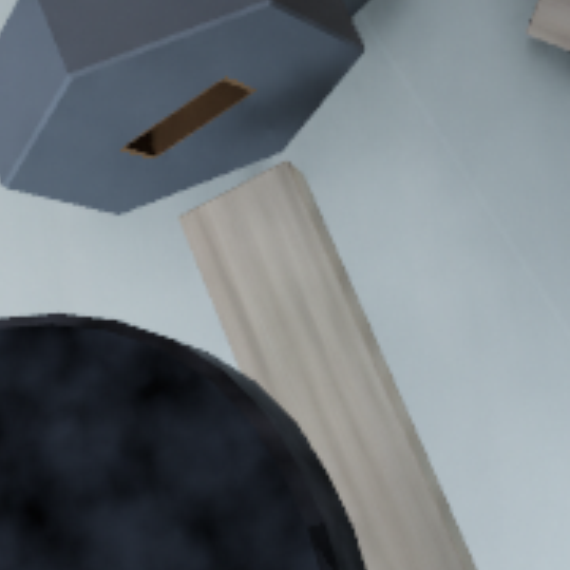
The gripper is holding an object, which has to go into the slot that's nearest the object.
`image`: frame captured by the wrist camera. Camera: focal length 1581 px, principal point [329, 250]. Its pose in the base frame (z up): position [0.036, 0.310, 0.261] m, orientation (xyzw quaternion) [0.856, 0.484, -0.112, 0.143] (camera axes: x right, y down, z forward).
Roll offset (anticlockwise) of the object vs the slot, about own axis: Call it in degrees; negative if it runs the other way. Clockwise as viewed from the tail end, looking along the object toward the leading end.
-11.3

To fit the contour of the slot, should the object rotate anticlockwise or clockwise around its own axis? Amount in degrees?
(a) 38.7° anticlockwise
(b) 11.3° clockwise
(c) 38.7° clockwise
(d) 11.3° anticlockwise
d

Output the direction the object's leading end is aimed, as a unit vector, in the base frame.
[-0.96, 0.01, -0.29]

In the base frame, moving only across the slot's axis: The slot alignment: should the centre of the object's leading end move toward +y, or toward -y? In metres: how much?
-y, 0.0036 m

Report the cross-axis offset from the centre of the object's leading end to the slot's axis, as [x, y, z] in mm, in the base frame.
[0.5, -3.6, -1.7]

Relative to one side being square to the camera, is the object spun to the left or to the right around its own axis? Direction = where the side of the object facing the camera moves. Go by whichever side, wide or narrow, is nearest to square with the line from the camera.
left

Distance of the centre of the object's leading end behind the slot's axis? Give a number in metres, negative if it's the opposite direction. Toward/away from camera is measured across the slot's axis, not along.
-0.0031

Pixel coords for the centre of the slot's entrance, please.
[188, 119]

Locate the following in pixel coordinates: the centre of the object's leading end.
[240, 194]

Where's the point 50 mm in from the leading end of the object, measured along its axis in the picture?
[384, 532]

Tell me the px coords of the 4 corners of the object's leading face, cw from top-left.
[176, 216], [286, 157], [303, 172], [196, 228]

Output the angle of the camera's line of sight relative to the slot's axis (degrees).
64.9°

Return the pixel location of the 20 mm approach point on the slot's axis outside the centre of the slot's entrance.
[240, 241]

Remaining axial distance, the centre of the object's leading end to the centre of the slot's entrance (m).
0.0148 m

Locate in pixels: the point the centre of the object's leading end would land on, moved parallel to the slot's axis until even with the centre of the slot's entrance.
[201, 103]
